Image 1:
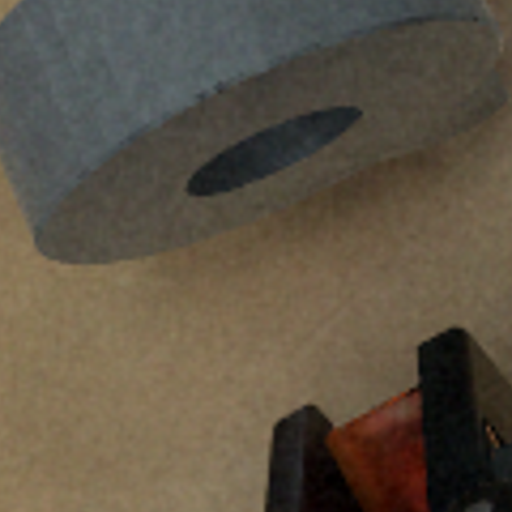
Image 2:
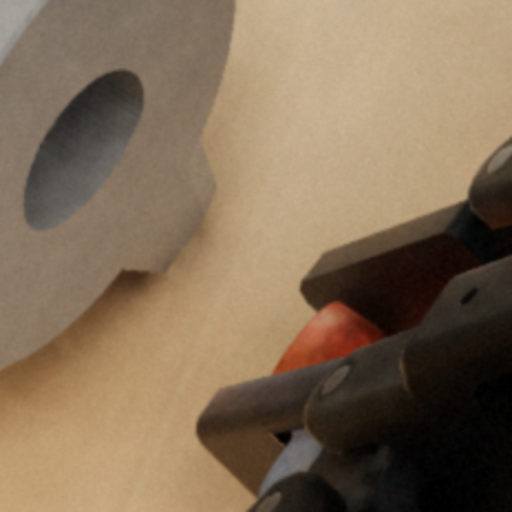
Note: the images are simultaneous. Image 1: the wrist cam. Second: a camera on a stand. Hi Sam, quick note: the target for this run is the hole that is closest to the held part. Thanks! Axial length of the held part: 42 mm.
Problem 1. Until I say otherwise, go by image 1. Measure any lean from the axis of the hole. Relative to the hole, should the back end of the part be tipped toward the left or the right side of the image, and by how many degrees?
Toward the left side, 3 degrees

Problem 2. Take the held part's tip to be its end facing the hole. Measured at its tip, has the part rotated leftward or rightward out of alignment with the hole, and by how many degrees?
Leftward, 3°

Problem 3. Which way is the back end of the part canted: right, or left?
It's canted right.

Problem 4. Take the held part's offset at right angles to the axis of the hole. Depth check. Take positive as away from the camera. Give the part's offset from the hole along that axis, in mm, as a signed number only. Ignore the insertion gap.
+14.1

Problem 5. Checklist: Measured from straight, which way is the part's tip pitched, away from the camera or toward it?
The tip is pitched 7° toward the camera.

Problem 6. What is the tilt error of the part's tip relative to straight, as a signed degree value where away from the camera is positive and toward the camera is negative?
-7°

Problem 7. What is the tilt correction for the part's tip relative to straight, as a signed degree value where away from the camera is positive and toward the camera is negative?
+7°
